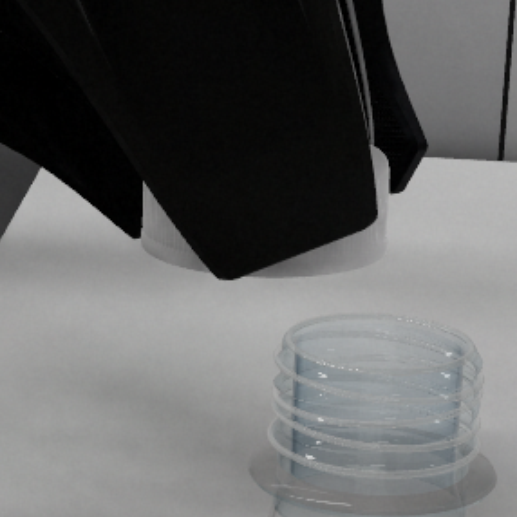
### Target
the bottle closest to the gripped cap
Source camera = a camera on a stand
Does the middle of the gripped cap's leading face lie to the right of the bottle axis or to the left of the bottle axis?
left

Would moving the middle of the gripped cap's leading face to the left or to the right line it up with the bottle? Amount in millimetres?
right, 15.4 mm

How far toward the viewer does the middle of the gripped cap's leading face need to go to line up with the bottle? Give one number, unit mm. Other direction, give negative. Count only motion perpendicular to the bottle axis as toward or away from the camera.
0.5

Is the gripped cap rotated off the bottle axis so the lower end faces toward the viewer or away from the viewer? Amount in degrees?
0°

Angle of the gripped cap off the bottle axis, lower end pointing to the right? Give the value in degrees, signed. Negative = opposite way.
1

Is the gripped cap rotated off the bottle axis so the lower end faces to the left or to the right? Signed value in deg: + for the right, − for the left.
1
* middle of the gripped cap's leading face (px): x=264, y=244
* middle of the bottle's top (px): x=380, y=339
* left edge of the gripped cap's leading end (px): x=141, y=240
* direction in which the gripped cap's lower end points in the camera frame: [-0.03, 0.97, 0.26]
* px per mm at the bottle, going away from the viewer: 2.3
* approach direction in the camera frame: [-0.06, 0.96, 0.26]
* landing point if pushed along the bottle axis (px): x=260, y=331
